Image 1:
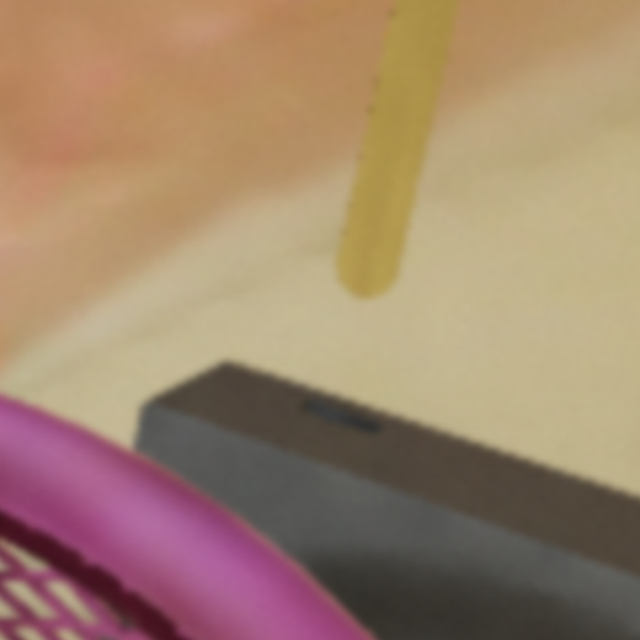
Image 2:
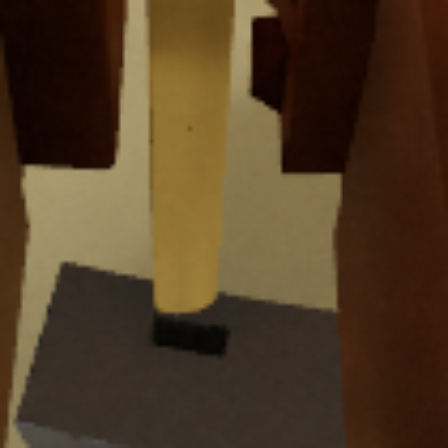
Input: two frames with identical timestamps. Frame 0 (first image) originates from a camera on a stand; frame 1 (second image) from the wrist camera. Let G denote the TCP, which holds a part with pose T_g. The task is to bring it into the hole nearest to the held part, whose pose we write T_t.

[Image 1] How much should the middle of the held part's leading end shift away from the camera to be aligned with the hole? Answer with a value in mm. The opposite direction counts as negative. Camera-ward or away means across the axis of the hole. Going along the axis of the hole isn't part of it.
0

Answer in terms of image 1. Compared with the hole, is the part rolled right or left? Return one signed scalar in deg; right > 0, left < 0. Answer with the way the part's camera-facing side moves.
+21.2

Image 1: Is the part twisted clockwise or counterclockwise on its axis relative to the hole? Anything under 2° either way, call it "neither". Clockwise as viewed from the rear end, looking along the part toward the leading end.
Counterclockwise

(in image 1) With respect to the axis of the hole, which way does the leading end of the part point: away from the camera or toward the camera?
Toward

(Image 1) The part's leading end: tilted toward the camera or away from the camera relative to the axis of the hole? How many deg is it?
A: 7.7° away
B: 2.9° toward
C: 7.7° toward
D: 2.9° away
C
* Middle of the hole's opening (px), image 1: [340, 416]
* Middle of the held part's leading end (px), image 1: [360, 296]
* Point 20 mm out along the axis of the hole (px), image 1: [383, 220]
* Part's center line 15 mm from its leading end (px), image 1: [394, 143]
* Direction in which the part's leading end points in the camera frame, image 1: [-0.19, 0.98, 0.09]
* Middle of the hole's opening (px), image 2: [188, 336]
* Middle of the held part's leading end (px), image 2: [184, 306]
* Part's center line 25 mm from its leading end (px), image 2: [186, 197]
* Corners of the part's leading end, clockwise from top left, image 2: [157, 304], [208, 297], [211, 308], [160, 315]
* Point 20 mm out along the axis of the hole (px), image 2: [191, 288]
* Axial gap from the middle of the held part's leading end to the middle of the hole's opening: 12 mm
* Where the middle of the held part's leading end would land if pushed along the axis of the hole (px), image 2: [183, 334]
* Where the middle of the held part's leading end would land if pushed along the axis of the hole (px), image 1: [335, 414]
